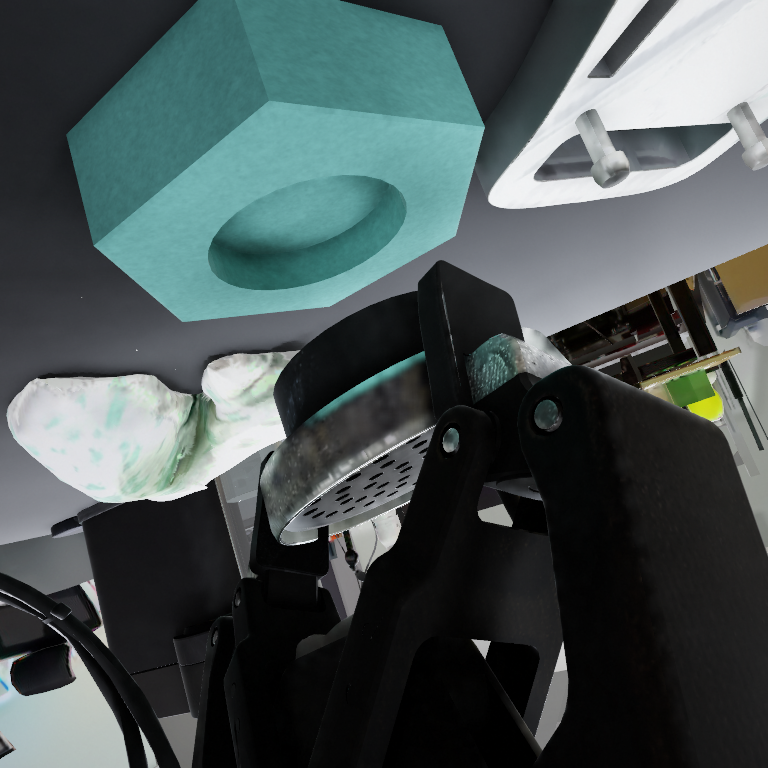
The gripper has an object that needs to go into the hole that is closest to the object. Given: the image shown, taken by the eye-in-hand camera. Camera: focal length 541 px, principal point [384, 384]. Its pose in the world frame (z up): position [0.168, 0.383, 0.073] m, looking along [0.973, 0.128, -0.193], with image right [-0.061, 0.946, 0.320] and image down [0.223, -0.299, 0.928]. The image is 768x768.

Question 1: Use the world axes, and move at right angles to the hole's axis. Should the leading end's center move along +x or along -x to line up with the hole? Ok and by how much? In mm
+x, 11 mm
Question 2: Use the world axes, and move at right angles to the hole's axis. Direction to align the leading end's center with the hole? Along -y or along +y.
-y
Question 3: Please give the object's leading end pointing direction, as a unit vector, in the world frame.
[0.16, -0.13, -0.98]
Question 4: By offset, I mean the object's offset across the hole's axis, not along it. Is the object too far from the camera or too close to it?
Too close to the camera, by 10 mm.
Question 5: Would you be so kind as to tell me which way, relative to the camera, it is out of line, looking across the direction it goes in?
Toward the camera
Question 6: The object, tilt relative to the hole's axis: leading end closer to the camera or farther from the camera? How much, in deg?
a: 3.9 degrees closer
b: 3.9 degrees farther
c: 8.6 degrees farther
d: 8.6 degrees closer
c
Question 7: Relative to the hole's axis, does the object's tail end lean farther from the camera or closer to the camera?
Closer
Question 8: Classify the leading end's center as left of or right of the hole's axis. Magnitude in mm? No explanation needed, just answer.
Right, 6 mm
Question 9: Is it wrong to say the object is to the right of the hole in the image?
No
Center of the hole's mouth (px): [310, 241]
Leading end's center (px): [371, 357]
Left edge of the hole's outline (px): [212, 273]
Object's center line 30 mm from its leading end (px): [420, 445]
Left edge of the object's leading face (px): [275, 405]
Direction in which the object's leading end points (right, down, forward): [-0.45, -0.83, 0.33]
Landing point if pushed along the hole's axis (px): [324, 219]
